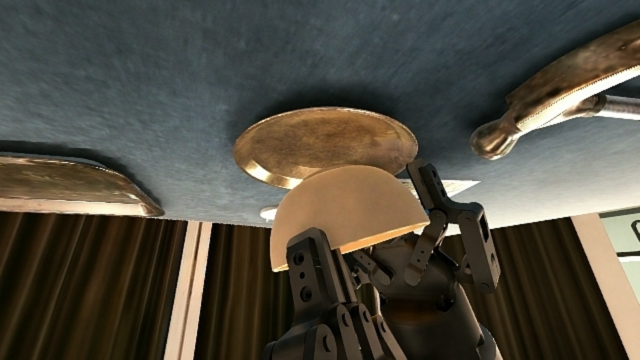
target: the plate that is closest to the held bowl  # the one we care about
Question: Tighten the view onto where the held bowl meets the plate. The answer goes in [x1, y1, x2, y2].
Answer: [150, 0, 450, 300]
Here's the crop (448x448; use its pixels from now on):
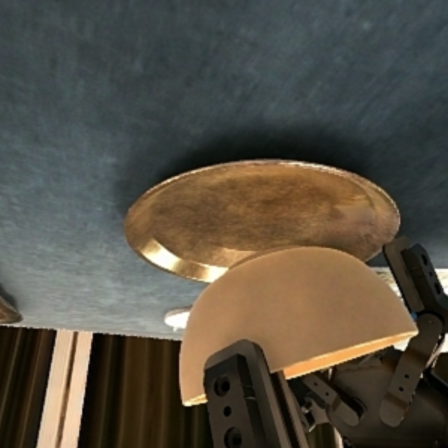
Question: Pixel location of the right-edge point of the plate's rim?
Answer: (387, 239)
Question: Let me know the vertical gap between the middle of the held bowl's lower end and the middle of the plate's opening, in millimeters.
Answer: 9.3
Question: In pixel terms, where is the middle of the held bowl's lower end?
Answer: (267, 266)
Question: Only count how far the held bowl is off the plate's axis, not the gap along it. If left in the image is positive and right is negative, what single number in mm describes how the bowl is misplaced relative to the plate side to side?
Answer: -2.3 mm
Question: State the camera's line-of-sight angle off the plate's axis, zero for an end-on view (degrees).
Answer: 64
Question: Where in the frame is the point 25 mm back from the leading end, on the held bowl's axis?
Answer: (281, 309)
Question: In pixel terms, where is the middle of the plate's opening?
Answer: (262, 244)
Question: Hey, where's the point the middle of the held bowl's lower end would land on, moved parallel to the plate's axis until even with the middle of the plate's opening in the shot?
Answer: (266, 251)
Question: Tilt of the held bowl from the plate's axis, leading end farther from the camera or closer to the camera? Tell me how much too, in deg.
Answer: 2° closer
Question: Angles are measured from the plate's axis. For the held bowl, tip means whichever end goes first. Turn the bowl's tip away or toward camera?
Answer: away
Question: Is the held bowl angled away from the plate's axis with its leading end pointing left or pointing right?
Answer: left
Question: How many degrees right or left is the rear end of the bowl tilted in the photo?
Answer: 15° right.
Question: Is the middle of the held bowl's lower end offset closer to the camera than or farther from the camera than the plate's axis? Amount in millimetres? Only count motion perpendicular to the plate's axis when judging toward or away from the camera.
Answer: 8.9 mm farther
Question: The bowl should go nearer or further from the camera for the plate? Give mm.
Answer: Nearer, 8.9 mm.
